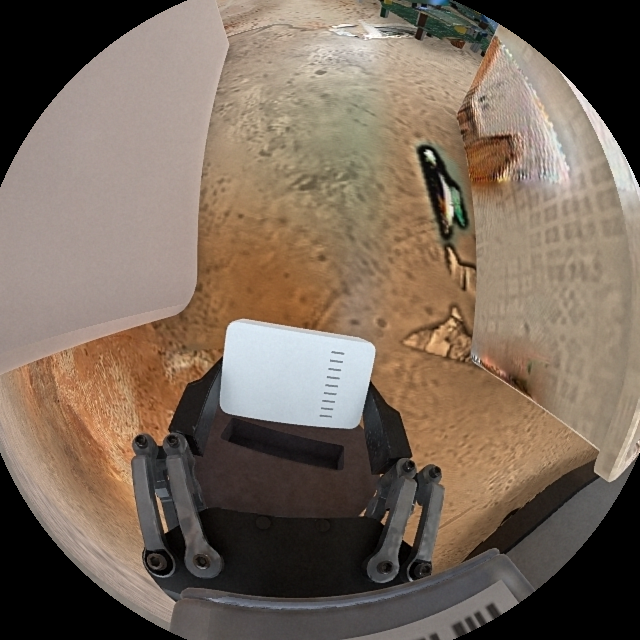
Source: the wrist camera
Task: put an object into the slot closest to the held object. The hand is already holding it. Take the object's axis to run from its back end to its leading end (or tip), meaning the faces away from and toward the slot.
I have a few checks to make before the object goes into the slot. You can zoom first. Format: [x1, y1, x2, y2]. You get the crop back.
[180, 280, 390, 490]
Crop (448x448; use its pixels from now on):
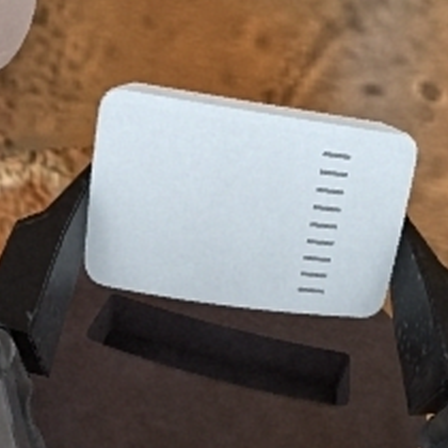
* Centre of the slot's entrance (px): [220, 351]
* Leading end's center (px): [233, 291]
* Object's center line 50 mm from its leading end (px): [262, 114]
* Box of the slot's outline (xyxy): [82, 292, 350, 407]
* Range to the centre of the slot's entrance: 16.3 cm
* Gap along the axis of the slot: 26.7 mm
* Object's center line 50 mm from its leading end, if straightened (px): [267, 128]
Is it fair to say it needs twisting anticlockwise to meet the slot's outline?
No
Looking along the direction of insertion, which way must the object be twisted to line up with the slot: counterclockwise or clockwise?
clockwise
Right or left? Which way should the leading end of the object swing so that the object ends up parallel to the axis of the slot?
Left
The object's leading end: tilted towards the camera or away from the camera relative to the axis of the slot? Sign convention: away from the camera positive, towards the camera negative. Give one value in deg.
-15
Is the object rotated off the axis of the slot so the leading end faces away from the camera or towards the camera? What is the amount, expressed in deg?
Towards, 15 degrees
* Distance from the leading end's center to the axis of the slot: 0.7 mm
